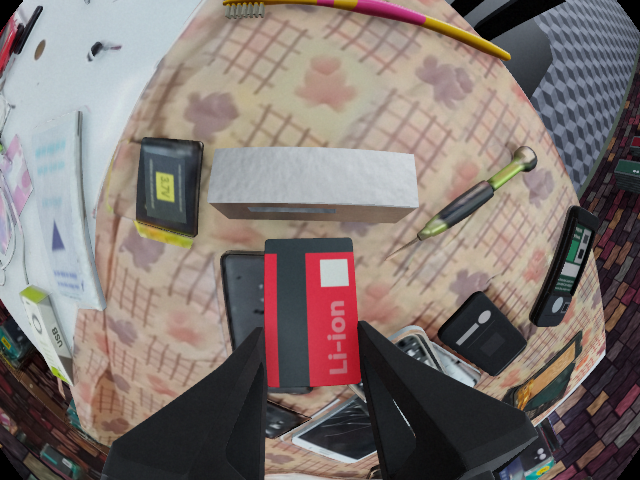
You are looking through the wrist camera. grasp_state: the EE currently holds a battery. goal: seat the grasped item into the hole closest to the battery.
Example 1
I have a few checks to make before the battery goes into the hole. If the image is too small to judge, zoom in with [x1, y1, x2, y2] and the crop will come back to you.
[150, 160, 450, 460]
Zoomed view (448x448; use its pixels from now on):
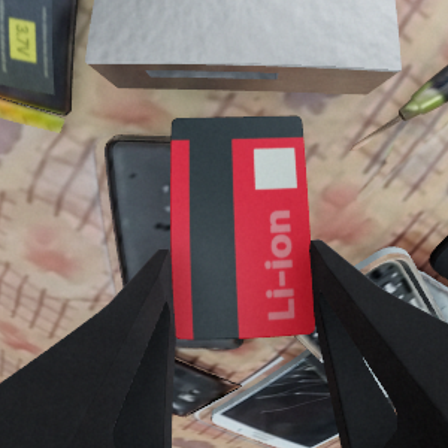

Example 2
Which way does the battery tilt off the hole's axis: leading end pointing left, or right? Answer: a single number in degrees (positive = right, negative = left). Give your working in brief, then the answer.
Leading end at (236, 119)
50 mm back along its center line: (242, 289)
If it were straight, that would be at (233, 284)
The difference has a component of 8.0 px right
At about 3.45 px/mm, that's 8.0 / 3.45 = 2.3 mm
Its back end leans asin(2.3 / 50) = 3° that way, so its leading end points left
So: -3

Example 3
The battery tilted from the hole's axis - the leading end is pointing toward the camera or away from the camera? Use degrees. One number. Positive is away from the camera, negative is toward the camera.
10
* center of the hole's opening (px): (211, 74)
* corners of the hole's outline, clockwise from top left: (144, 70), (279, 73), (276, 79), (150, 76)
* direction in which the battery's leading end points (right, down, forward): [-0.04, -0.95, 0.32]
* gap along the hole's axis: 13.8 mm
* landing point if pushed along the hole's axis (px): (238, 75)
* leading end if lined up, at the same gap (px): (210, 118)
